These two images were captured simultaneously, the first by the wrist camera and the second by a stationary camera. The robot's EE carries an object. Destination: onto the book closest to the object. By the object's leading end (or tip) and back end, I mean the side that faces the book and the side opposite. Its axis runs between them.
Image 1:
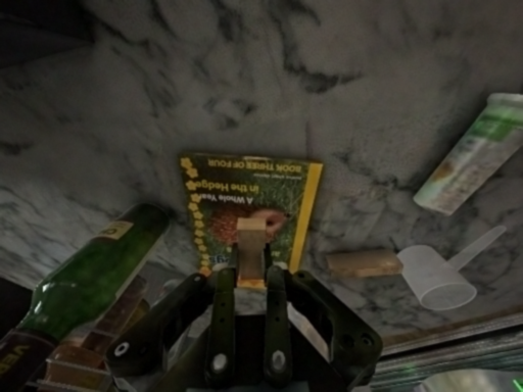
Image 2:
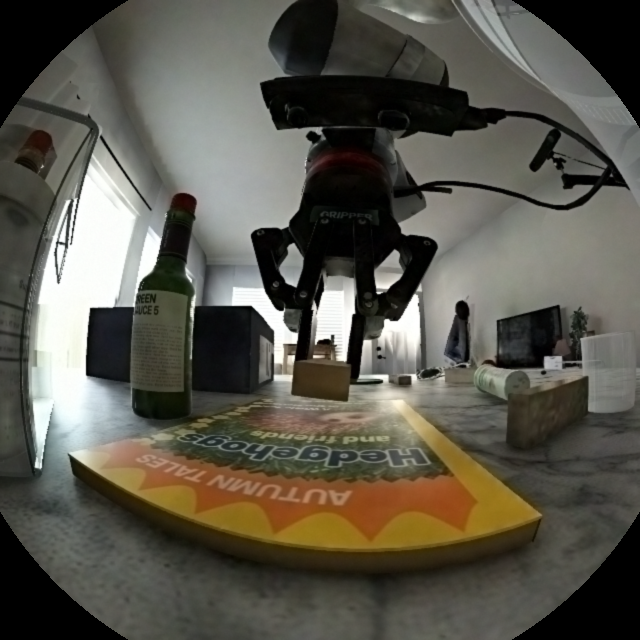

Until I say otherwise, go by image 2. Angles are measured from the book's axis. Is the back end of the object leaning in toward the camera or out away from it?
toward

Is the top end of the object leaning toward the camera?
Yes

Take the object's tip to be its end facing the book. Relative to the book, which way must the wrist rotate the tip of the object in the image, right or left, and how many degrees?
Right, 6 degrees

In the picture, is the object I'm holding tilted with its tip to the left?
Yes

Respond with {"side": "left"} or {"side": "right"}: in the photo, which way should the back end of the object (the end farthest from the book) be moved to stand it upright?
{"side": "left"}

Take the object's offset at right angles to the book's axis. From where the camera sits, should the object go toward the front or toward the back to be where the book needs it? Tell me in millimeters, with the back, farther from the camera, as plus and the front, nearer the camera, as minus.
-10 mm

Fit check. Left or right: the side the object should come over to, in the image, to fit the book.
Left

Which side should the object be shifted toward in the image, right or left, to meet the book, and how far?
Left, 8 mm
